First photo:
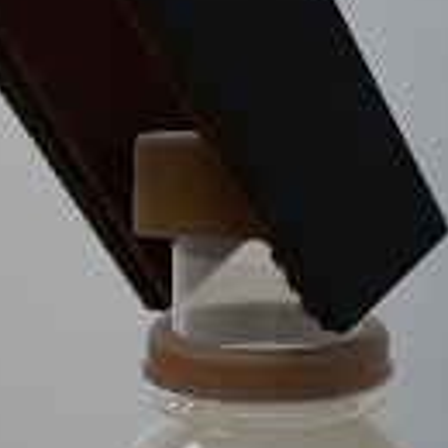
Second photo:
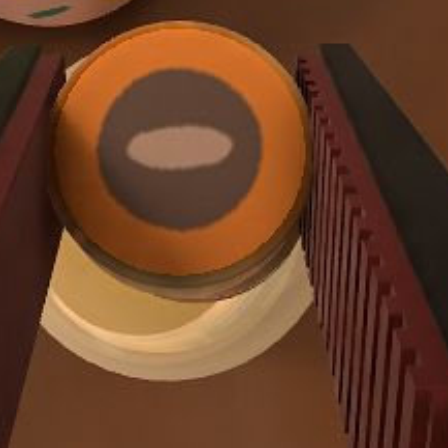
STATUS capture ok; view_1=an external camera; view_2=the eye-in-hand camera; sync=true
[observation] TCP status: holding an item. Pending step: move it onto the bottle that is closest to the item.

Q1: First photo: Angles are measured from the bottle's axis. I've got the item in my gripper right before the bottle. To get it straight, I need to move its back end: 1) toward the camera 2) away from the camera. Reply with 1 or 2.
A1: 1
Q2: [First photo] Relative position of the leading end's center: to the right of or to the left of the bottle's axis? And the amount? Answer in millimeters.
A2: 2 mm left
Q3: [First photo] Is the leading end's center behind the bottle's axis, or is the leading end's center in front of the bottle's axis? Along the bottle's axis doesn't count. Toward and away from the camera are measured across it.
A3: Behind
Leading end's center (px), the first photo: [251, 233]
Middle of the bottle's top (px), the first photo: [268, 326]
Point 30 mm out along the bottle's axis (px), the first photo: [269, 110]
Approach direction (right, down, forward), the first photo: [-0.02, 0.98, 0.21]
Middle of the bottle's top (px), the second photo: [200, 180]
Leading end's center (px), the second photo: [180, 169]
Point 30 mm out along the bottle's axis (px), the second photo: [234, 155]
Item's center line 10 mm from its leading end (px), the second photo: [180, 153]
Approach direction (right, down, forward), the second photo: [-0.10, 0.18, 0.98]
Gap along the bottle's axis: 12 mm
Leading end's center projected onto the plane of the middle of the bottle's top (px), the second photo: [172, 178]
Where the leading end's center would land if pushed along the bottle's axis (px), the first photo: [251, 320]
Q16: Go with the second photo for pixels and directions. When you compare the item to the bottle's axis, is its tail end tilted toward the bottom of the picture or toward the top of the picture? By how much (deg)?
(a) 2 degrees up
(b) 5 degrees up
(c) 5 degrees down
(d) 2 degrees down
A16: b
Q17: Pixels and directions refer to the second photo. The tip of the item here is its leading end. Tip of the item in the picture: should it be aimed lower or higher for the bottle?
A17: higher
